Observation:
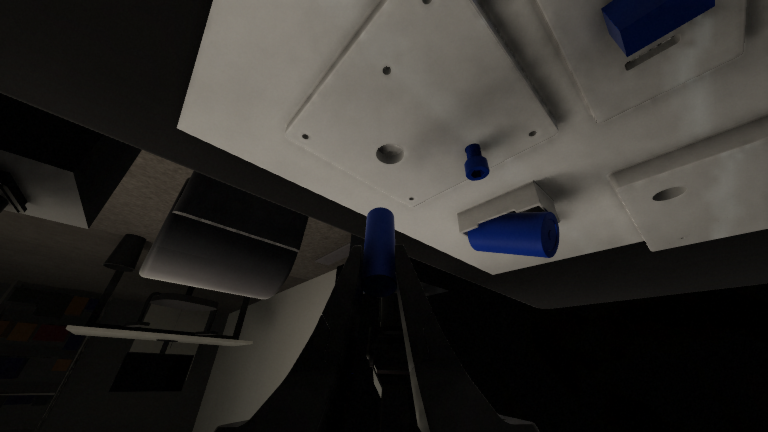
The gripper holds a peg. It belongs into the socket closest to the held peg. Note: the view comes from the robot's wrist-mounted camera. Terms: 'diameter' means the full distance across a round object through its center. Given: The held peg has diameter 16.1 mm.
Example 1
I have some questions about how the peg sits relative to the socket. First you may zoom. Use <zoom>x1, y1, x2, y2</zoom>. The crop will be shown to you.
<zoom>300, 110, 530, 340</zoom>
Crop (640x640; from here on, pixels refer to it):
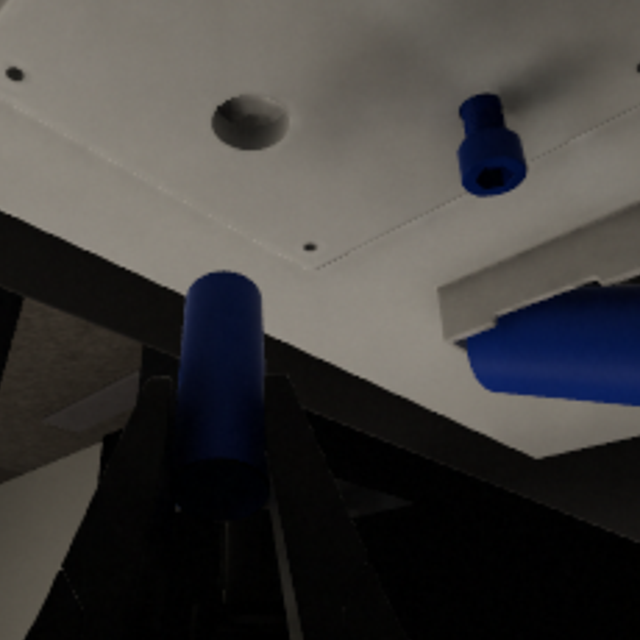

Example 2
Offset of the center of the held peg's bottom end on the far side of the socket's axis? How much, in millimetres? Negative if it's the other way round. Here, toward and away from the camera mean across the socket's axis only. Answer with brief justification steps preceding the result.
Leading end at (223, 300), socket at (250, 124)
Gap along the axis ≈ 38.2 mm
Pushed straight in, it lands at (230, 160)
Its miss has a component of 37.2 px away from the camera
Scale that way ≈ 2.98 px/mm
Offset = 37.2 / 2.98 = 12.5 mm
=> 12.5

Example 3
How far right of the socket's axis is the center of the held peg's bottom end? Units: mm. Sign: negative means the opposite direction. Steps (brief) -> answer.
Leading end at (223, 300), socket at (250, 124)
Gap along the axis ≈ 38.2 mm
Pushed straight in, it lands at (230, 160)
Its miss has a component of 19.5 px left
Scale that way ≈ 4.35 px/mm
Offset = 19.5 / 4.35 = 4.5 mm
=> -4.5

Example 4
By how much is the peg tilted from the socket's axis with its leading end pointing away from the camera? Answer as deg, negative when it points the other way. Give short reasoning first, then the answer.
If it were straight, the peg would be seen about 60° from end-on
It's seen about 39° from end-on
Its back end leans 60 - 39 = 21° toward the camera, so its leading end points away from the camera
=> 21

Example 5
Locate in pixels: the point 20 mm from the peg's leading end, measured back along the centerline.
(222, 366)

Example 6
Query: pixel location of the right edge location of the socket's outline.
(289, 125)

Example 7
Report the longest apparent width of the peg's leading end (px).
76 px

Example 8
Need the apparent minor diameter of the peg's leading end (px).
59 px

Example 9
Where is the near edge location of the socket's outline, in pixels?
(252, 95)

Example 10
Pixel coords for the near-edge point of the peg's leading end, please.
(224, 269)

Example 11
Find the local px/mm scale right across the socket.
4.5

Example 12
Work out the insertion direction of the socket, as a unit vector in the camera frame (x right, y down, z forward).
[0.03, -0.86, 0.51]

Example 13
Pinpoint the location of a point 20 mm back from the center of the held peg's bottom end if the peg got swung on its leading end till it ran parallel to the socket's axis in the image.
(220, 388)

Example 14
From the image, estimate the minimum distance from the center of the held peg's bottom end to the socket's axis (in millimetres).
13.3 mm
